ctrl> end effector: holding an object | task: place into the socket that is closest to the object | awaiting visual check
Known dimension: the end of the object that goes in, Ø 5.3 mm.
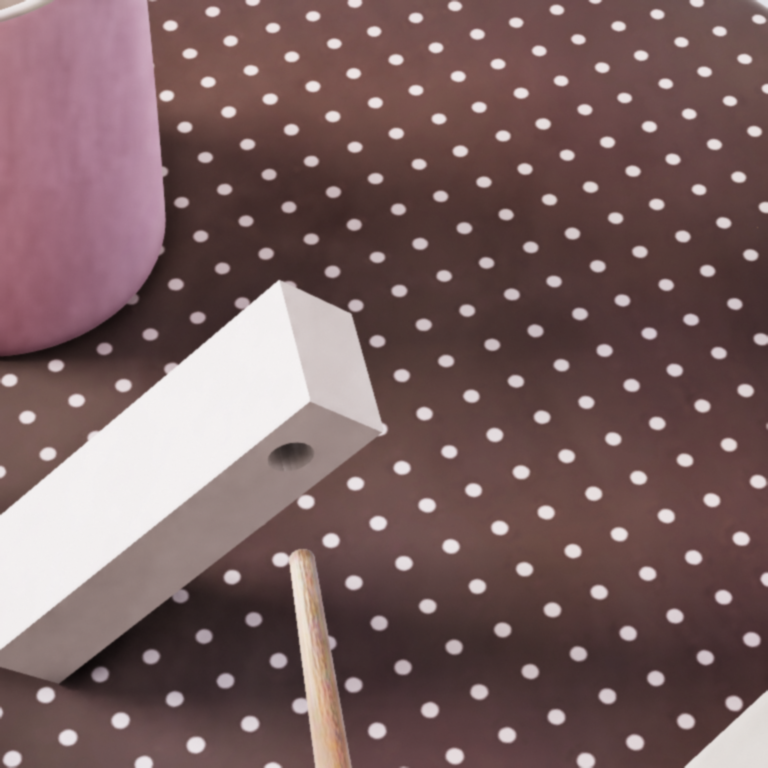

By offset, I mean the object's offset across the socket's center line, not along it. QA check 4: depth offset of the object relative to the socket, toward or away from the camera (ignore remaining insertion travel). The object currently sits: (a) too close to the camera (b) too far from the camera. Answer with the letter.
a
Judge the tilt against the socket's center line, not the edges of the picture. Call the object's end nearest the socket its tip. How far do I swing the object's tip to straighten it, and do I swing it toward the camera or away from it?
8°, toward the camera
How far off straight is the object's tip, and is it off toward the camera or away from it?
8°, away from the camera
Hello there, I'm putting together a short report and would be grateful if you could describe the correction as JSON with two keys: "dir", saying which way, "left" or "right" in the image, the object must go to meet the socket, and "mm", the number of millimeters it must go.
{"dir": "right", "mm": 2.6}
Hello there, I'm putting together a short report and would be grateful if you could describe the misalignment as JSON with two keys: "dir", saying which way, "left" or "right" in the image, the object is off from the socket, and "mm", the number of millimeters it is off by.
{"dir": "left", "mm": 2.6}
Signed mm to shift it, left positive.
-2.6 mm
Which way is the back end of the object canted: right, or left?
It's canted left.
